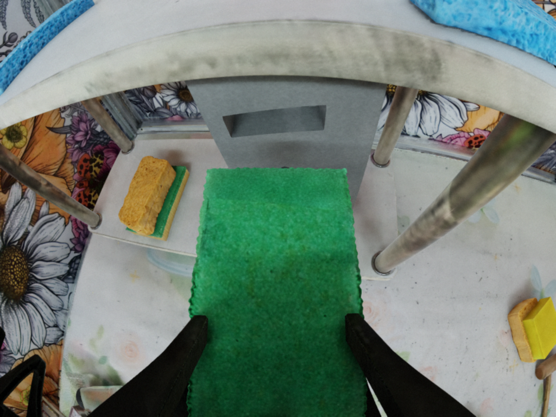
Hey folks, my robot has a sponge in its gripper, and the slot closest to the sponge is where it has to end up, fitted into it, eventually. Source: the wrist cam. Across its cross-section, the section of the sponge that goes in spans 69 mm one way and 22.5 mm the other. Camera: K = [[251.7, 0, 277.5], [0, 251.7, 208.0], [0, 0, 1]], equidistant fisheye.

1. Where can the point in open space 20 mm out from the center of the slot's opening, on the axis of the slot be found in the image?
[275, 143]
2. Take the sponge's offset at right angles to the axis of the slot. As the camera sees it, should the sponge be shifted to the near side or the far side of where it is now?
the far side
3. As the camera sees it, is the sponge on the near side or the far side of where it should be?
the near side
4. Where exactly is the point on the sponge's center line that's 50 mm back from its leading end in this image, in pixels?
[275, 276]
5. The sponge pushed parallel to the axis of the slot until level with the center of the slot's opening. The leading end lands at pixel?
[275, 103]
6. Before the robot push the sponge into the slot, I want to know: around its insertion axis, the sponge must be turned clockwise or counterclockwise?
Counterclockwise
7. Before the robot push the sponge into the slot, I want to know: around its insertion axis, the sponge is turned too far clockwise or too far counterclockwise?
Too far clockwise
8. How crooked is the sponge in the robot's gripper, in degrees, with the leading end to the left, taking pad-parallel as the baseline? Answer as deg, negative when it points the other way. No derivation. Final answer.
0
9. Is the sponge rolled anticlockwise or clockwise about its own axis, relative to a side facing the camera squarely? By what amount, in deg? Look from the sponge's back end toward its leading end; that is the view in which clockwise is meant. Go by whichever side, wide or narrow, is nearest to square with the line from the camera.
anticlockwise, 1 deg
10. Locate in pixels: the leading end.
[276, 178]
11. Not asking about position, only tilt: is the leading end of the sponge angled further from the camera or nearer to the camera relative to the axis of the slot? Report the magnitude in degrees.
further, 2 deg
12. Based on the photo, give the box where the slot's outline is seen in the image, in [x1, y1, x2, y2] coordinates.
[221, 105, 326, 139]
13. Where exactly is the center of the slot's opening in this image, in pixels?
[275, 122]
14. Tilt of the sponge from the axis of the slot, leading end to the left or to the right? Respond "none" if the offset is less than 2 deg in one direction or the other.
none
